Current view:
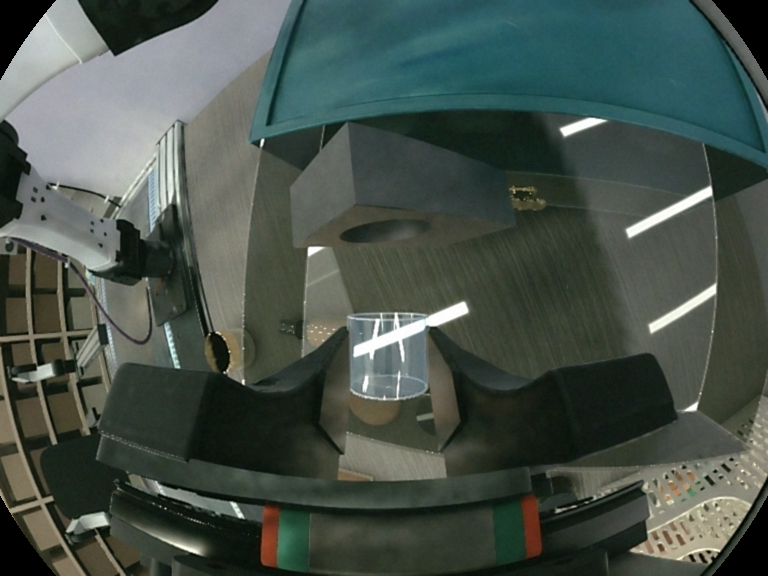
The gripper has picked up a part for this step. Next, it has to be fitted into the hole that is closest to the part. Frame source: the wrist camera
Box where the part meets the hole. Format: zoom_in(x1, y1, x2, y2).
zoom_in(250, 200, 480, 430)
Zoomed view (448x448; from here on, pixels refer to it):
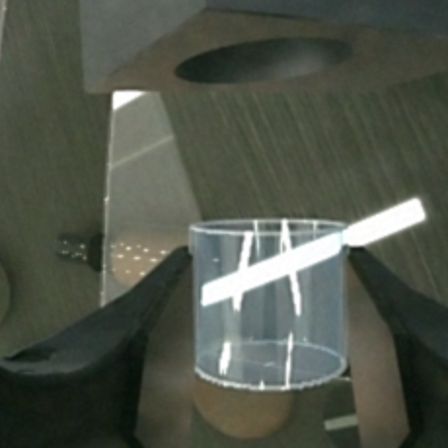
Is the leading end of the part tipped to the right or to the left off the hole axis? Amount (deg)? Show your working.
Leading end at [269, 224]
30 mm back along its center line: [269, 345]
If it were straight, that would be at [283, 345]
The difference has a component of 14.3 px to the left
At about 4.07 px/mm, that's 14.3 / 4.07 = 3.5 mm
Its rear end leans asin(3.5 / 30) = 7° that way, so its leading end points to the right
So: Right, 7°
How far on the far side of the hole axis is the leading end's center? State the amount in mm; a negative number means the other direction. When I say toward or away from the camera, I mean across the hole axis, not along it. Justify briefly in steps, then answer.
Leading end at [269, 224], hole at [265, 63]
Gap along the axis ≈ 36.8 mm
Pushed straight in, it lands at [250, 74]
Its miss has a component of 9.4 px further from the camera
Scale that way ≈ 0.9 px/mm
Offset = 9.4 / 0.9 = 10.4 mm
So: 10.4
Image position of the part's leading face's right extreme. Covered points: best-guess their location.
[348, 224]
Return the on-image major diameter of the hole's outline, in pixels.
183 px
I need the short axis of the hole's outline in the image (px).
41 px
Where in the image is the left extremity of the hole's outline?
[175, 75]
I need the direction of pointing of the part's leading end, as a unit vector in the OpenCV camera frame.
[0.00, -1.00, 0.01]
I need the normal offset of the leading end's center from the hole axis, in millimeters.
11.1 mm
